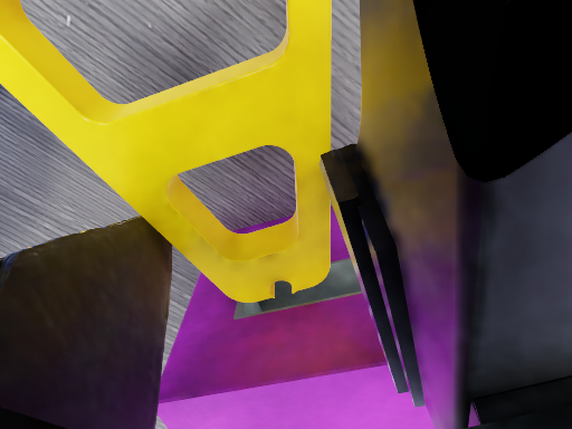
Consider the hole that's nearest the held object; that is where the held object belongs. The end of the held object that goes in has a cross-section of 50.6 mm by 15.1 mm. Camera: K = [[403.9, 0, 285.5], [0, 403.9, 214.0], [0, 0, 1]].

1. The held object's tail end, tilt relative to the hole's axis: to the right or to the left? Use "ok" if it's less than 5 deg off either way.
ok
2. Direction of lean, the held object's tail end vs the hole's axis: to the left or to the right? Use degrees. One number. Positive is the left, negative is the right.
2
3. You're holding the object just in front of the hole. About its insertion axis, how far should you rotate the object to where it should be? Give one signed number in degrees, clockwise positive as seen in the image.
+3°
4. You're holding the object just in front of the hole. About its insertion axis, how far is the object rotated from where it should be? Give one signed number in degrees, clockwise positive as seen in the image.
-3°
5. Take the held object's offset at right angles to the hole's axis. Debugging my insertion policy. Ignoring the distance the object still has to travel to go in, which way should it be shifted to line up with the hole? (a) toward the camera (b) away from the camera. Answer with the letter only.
b
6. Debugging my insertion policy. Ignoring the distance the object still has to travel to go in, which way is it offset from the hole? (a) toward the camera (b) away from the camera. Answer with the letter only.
a
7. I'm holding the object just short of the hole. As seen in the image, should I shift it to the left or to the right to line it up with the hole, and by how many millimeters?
To the right, 10 mm
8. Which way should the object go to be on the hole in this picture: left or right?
right
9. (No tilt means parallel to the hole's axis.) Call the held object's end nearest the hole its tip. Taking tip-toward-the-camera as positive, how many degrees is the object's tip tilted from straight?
-4 degrees
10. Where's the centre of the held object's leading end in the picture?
[283, 280]
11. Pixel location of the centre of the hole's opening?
[313, 283]
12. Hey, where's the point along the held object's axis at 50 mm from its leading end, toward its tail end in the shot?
[225, 155]
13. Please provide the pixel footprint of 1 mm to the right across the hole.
2.7
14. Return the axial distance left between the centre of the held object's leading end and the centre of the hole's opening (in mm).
12 mm
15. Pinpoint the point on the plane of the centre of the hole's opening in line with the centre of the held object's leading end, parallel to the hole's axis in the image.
[293, 305]
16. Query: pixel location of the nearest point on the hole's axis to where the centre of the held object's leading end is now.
[304, 259]
